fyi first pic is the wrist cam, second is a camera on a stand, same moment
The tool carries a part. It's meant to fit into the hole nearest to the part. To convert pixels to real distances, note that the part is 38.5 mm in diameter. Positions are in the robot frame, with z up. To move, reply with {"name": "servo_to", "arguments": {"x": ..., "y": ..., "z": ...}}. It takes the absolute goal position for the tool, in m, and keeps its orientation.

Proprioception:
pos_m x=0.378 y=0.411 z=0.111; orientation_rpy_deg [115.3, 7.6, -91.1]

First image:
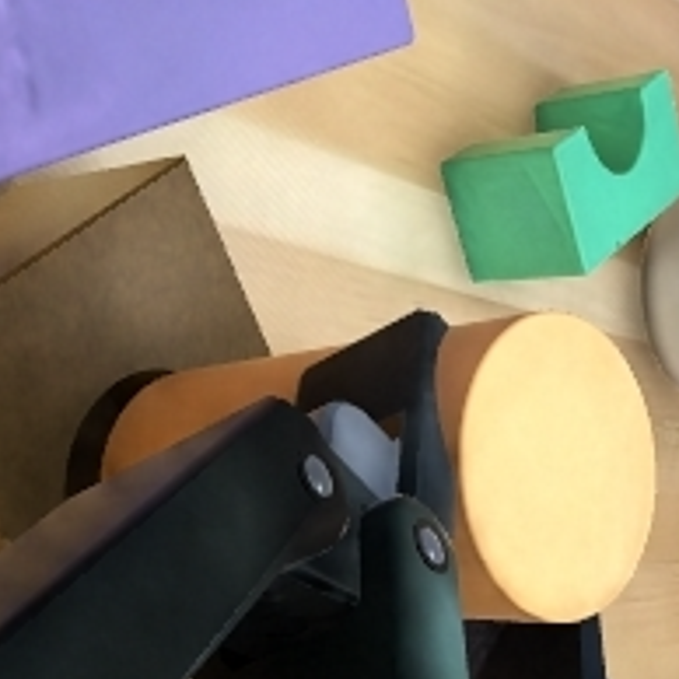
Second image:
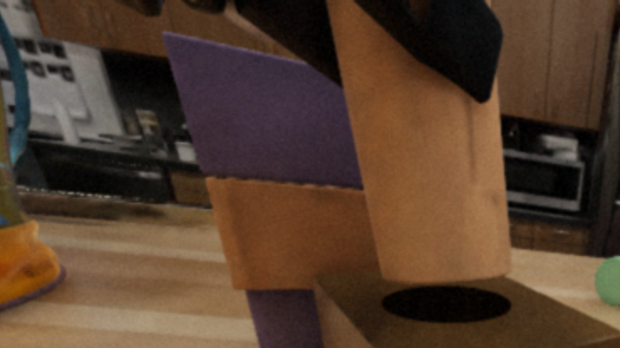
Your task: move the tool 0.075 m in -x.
{"name": "servo_to", "arguments": {"x": 0.303, "y": 0.411, "z": 0.111}}
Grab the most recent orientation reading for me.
[115.3, 7.6, -91.1]
